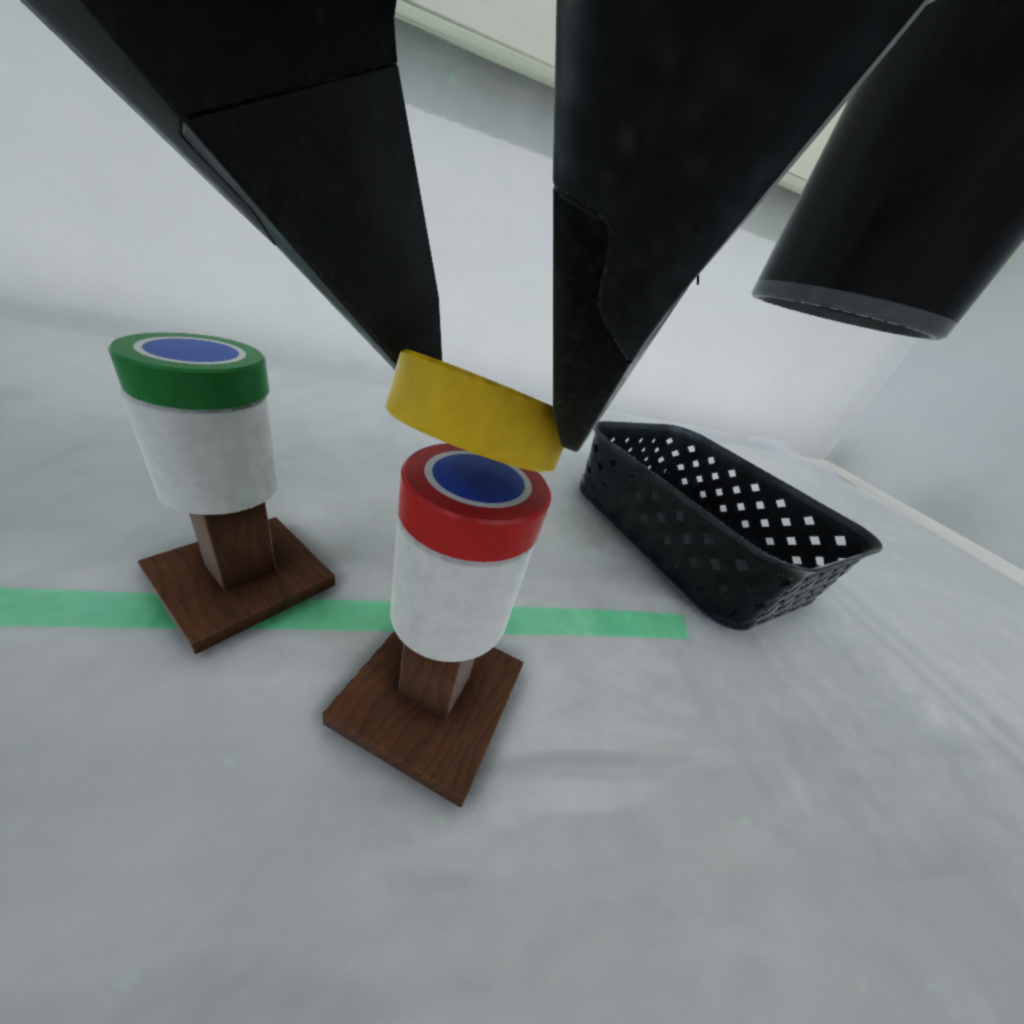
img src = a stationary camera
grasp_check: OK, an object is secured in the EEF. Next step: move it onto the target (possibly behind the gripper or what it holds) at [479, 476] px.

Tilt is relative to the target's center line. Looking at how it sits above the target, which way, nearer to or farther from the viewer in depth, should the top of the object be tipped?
Toward the viewer
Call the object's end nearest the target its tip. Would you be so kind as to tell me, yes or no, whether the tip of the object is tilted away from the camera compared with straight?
No
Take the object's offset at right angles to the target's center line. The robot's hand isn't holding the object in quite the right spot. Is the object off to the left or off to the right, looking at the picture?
It's off to the left.
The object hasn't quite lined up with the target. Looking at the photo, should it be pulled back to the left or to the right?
It should be pulled back to the right.
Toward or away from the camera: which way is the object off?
Toward the camera
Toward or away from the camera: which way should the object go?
Away from the camera
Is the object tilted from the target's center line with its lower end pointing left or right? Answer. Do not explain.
Left
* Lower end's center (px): [472, 440]
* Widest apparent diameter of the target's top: 154 px
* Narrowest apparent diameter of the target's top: 74 px
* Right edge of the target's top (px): [552, 491]
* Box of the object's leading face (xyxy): [384, 408, 553, 474]
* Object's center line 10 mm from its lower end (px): [487, 398]
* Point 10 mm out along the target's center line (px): [486, 442]
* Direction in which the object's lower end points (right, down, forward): [-0.36, 0.90, 0.25]
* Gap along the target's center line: 12.8 mm
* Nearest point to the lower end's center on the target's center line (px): [488, 432]
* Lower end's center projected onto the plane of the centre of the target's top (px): [464, 486]
